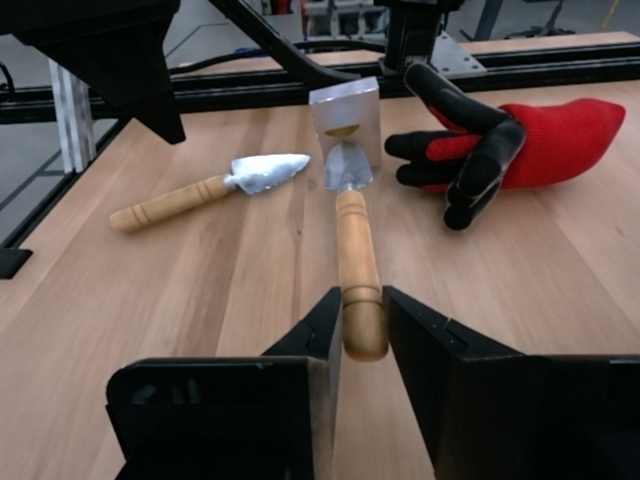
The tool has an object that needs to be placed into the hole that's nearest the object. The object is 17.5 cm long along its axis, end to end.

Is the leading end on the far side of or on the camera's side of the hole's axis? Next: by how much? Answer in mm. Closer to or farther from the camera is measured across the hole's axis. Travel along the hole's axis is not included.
6.4 mm to the far side
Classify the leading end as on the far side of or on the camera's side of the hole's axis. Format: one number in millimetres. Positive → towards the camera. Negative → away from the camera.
-6.4
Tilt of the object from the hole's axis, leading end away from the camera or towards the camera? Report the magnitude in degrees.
6° away
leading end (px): x=343, y=140
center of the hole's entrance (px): x=342, y=132
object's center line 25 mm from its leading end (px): x=345, y=155
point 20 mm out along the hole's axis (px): x=343, y=146
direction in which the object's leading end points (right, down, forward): [0.01, -0.72, 0.69]
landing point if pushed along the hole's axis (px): x=343, y=139
